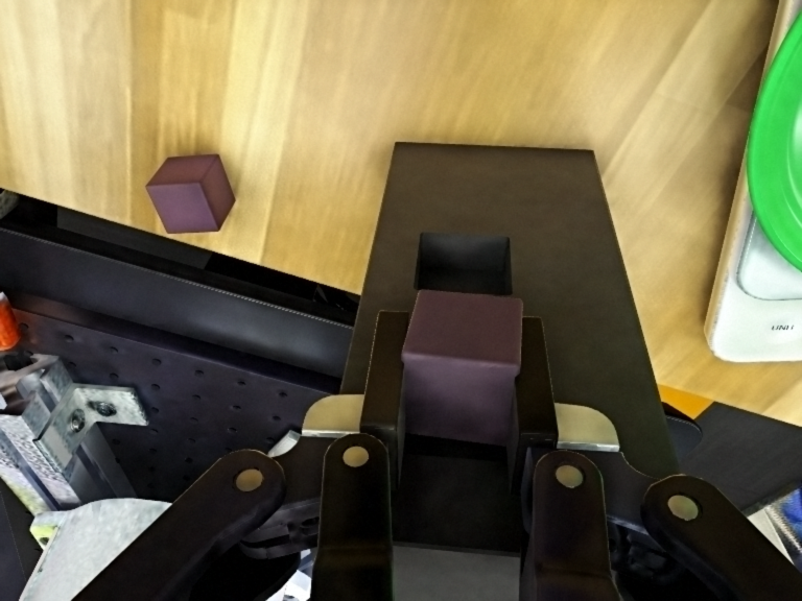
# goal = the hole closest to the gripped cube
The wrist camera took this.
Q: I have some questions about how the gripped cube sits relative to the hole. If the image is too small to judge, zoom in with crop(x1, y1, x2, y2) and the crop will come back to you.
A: crop(380, 290, 600, 510)
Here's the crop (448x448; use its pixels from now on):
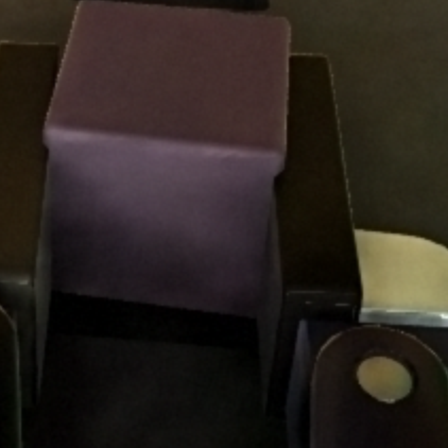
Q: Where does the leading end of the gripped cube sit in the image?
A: x=162, y=230
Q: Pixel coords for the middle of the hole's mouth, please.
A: x=158, y=237
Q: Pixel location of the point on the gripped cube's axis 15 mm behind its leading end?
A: x=168, y=138
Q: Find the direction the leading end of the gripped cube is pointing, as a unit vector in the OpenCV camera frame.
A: [0.01, 0.81, 0.58]
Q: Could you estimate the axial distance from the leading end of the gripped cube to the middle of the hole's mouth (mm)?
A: 1.8
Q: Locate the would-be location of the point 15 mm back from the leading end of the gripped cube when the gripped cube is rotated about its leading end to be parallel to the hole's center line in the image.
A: x=170, y=149
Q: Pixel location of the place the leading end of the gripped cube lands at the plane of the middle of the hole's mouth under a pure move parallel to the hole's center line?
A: x=161, y=239
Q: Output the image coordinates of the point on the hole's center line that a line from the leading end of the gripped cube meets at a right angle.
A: x=159, y=227
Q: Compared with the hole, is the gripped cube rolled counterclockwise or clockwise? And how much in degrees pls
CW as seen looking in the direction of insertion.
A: 5° clockwise
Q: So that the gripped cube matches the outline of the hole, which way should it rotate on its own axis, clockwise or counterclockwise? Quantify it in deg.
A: 5° counterclockwise
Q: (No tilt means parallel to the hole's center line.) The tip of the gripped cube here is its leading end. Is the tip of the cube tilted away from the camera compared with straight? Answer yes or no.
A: no
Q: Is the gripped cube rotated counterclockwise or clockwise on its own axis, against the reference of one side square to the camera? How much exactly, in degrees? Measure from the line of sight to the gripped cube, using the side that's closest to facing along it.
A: 3° clockwise
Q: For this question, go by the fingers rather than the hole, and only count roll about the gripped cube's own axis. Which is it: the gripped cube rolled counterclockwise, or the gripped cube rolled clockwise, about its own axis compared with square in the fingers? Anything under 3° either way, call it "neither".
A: clockwise
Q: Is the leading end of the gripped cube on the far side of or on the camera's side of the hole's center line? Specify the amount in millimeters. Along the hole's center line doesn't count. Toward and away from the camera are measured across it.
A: 0.3 mm to the camera's side
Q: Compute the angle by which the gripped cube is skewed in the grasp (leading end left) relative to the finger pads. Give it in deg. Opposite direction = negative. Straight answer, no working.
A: 0
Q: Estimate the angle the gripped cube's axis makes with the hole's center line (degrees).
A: 7
